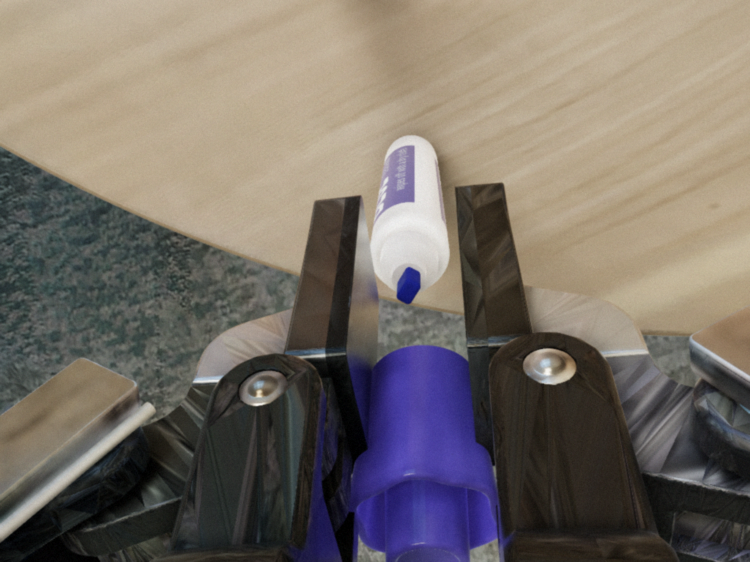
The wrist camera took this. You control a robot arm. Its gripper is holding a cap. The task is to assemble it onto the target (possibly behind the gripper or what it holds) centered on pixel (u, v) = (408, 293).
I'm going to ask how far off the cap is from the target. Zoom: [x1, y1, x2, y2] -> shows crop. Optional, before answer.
[300, 180, 660, 540]
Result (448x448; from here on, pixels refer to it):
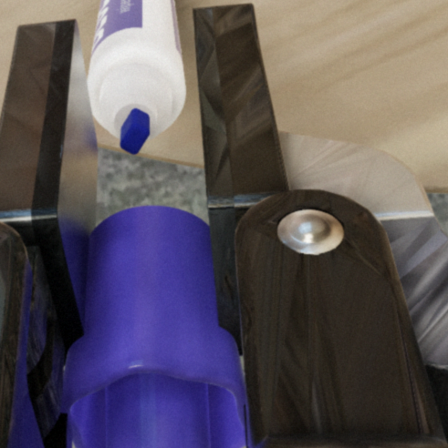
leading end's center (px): [152, 251]
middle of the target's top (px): [134, 140]
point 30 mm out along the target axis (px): [132, 240]
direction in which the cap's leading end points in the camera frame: [0.03, -0.65, 0.76]
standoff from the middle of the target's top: 32.4 mm
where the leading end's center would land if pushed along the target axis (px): [149, 141]
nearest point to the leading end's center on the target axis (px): [132, 250]
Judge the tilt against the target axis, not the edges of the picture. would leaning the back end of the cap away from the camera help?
no
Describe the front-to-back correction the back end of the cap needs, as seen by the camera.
Leaning toward the camera
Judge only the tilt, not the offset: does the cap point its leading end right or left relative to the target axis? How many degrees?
1° left
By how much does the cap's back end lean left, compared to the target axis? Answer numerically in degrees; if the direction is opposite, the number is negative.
-1
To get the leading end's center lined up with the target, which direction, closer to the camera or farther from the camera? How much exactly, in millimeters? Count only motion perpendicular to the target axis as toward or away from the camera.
0.1 mm closer
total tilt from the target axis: 18°
